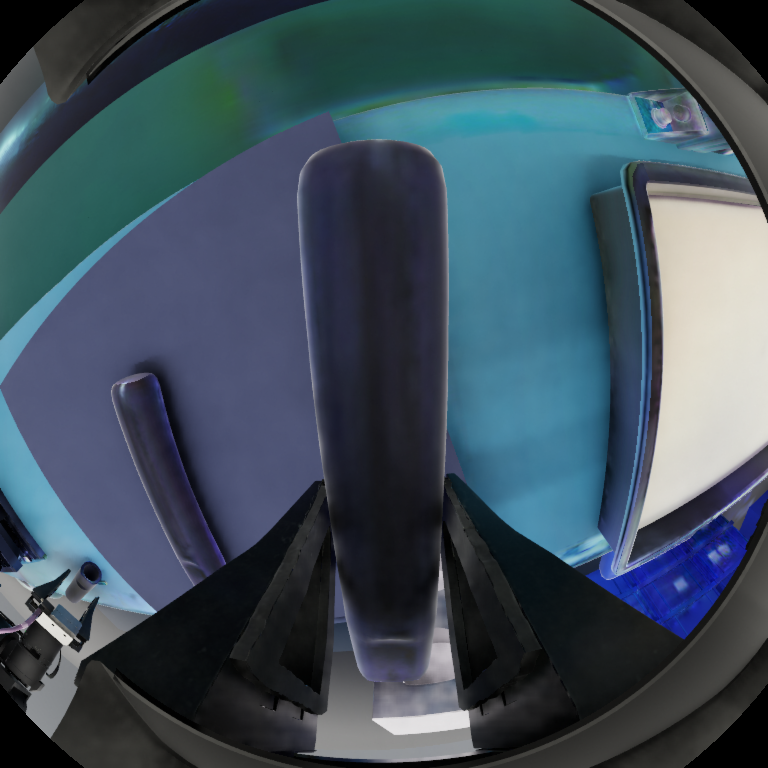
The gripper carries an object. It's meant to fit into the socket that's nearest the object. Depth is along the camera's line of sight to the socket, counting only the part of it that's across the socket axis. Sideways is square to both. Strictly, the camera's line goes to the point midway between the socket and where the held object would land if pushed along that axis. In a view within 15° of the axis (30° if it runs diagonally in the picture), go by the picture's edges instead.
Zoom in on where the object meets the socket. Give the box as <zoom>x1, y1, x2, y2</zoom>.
<zoom>150, 398, 520, 768</zoom>
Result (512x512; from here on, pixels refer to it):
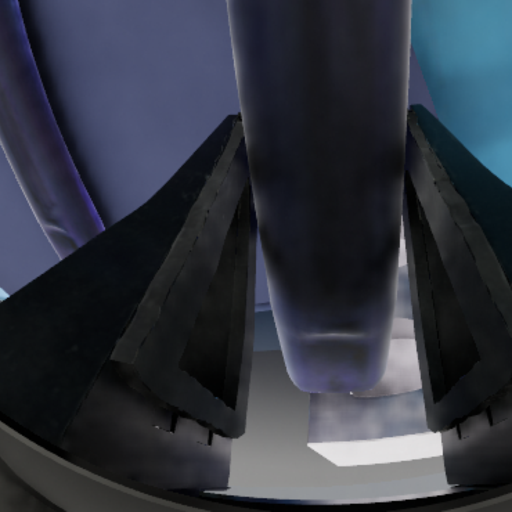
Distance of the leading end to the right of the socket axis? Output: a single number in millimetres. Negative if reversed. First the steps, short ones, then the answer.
Leading end at (336, 358), socket at (386, 358)
Gap along the axis ≈ 7.9 mm
Pushed straight in, it lands at (342, 366)
Its miss has a component of 42.5 px left
Scale that way ≈ 2.96 px/mm
Offset = 42.5 / 2.96 = 14.4 mm
Answer: -14.4
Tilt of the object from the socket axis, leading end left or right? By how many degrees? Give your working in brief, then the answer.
Leading end at (336, 358)
50 mm back along its center line: (332, 276)
If it were straight, that would be at (288, 283)
The difference has a component of 42.0 px right
At about 3.93 px/mm, that's 42.0 / 3.93 = 10.7 mm
Its back end leans asin(10.7 / 50) = 12° that way, so its leading end points left
Answer: left, 12°
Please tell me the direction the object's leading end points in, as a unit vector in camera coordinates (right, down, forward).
[0.04, 0.95, 0.30]
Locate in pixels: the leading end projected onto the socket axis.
(382, 350)
